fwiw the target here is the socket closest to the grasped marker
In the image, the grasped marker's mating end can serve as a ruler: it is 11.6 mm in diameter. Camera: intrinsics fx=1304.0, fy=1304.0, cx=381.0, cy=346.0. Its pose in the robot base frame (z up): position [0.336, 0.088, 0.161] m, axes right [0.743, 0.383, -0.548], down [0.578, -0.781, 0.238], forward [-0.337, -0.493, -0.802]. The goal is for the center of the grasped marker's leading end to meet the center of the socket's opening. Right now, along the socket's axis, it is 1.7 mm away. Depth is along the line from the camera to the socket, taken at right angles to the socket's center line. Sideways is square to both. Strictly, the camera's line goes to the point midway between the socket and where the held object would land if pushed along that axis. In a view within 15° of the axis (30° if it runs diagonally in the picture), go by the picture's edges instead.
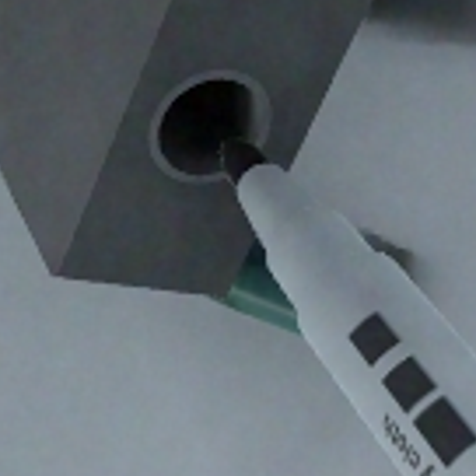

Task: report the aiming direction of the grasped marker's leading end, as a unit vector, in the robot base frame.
[-0.92, -0.01, -0.39]
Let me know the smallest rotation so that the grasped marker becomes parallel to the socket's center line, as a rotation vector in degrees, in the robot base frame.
[0, -2, -1]
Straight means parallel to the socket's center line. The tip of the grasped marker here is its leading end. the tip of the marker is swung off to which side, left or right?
left
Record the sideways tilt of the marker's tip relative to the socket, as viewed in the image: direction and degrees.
Left, 2°
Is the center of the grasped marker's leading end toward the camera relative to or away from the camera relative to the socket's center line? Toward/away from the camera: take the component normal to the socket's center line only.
away
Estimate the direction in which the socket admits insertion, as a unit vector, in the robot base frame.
[-0.91, 0.00, -0.41]
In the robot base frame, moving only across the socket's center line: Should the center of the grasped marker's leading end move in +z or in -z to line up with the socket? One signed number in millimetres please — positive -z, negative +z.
-1.5
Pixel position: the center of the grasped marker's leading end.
(227, 143)
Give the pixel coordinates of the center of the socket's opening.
(211, 128)
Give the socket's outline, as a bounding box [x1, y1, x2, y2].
[158, 78, 262, 175]
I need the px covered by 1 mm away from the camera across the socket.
7.2
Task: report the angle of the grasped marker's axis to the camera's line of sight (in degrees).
40 degrees
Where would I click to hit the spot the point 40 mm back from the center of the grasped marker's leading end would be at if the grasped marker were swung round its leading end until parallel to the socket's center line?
(392, 373)
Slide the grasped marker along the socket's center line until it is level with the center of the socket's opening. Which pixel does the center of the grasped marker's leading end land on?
(222, 135)
